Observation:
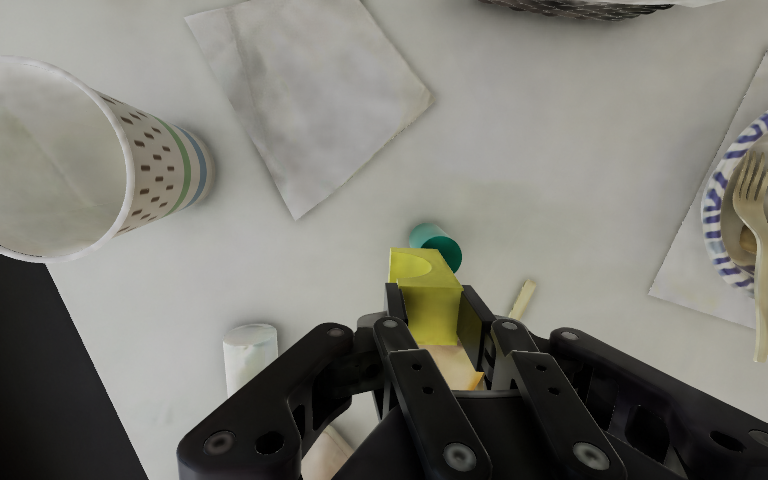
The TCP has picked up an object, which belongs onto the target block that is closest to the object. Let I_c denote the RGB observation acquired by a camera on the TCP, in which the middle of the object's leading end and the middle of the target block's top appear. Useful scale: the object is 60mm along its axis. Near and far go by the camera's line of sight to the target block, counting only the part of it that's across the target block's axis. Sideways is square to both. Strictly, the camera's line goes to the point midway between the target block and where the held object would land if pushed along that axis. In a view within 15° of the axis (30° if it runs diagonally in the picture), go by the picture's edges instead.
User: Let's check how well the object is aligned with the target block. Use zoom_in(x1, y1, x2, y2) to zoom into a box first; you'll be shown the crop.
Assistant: zoom_in(310, 150, 470, 310)
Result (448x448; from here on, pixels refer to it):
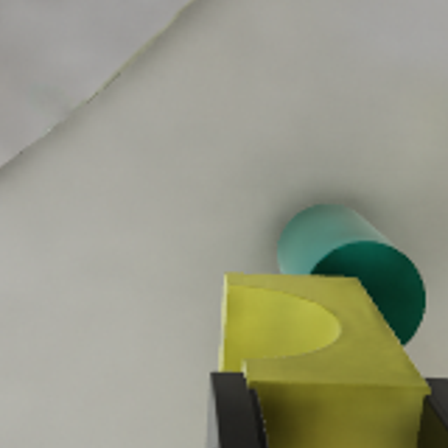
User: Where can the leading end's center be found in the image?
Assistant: (286, 336)
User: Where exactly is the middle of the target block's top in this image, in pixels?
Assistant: (364, 303)
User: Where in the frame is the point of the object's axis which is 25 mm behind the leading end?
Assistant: (301, 381)
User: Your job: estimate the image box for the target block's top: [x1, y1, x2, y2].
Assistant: [301, 241, 427, 363]
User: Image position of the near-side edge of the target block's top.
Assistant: (333, 249)
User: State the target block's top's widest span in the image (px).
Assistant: 127
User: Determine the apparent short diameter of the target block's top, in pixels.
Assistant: 120
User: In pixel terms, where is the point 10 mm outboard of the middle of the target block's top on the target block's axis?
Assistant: (372, 314)
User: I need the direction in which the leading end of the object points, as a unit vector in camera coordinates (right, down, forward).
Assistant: [-0.05, -0.27, 0.96]
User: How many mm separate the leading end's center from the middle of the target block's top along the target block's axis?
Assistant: 4 mm
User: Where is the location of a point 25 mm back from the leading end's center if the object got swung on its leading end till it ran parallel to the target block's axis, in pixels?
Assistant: (300, 372)
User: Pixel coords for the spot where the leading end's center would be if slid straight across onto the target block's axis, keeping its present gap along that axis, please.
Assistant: (367, 307)
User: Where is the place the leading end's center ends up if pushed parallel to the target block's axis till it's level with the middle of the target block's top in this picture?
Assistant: (284, 332)
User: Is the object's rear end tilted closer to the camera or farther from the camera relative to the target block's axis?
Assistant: Farther
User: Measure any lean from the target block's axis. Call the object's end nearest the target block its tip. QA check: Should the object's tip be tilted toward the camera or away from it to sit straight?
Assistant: The tip should be tilted 4° away from the camera.
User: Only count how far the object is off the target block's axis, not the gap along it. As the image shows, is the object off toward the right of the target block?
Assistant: No
